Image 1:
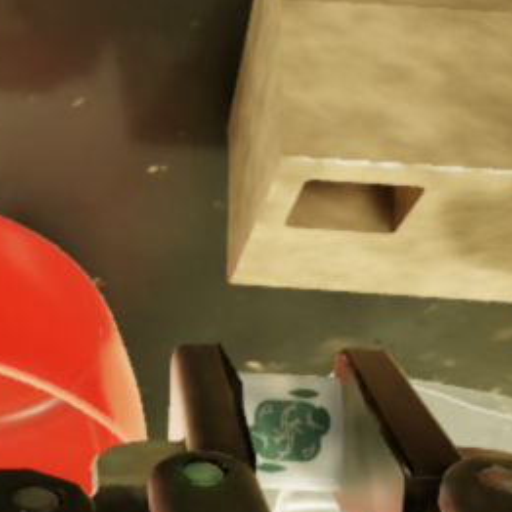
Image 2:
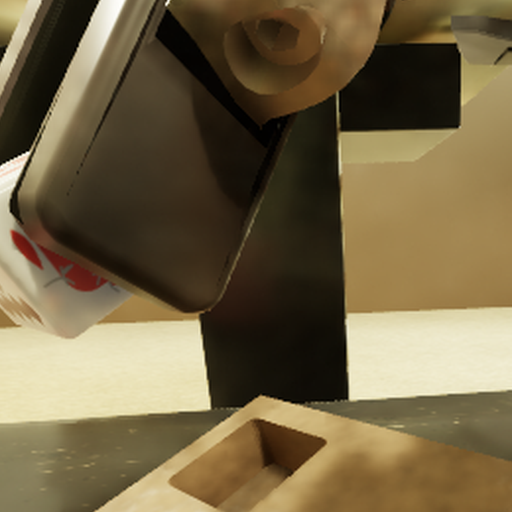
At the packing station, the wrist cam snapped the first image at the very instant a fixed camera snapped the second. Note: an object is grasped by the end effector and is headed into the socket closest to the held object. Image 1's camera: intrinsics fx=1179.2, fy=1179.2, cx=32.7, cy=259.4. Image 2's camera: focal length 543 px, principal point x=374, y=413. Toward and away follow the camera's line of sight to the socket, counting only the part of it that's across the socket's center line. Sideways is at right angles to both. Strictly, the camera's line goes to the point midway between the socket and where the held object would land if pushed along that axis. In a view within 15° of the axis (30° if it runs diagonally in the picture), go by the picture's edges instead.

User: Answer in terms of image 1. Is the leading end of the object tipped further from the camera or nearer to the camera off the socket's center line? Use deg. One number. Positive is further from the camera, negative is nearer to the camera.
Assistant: -11
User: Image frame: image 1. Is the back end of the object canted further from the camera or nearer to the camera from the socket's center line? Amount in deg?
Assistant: Further, 11°
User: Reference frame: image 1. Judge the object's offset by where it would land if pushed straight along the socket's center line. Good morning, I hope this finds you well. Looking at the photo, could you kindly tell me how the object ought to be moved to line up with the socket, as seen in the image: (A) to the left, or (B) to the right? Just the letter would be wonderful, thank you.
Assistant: B
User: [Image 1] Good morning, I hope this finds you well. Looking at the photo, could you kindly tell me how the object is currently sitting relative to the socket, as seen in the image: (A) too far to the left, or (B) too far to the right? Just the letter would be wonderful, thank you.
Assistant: A
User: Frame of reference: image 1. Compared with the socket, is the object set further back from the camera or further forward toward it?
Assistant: Further back
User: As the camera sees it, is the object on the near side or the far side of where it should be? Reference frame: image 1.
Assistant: the far side
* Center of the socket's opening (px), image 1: x=351, y=207
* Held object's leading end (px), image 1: x=276, y=378
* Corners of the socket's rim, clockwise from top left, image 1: x=305, y=179, x=427, y=186, x=393, y=234, x=282, y=227
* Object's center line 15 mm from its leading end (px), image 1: x=275, y=482
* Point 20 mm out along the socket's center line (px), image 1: x=355, y=333
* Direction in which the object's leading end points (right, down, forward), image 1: [0.05, -0.98, 0.19]
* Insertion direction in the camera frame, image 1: [0.07, -0.93, 0.37]
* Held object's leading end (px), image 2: x=97, y=297
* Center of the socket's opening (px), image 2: x=247, y=461
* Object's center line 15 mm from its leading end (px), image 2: x=8, y=180
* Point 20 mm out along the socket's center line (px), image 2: x=193, y=335
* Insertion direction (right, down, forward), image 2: [0.21, 0.83, 0.52]
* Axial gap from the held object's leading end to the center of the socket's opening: 26 mm
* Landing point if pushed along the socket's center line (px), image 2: x=181, y=461
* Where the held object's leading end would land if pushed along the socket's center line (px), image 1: x=276, y=215
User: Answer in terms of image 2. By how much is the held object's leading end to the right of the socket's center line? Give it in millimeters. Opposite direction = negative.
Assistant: -8
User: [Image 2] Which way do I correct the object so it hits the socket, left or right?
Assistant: right
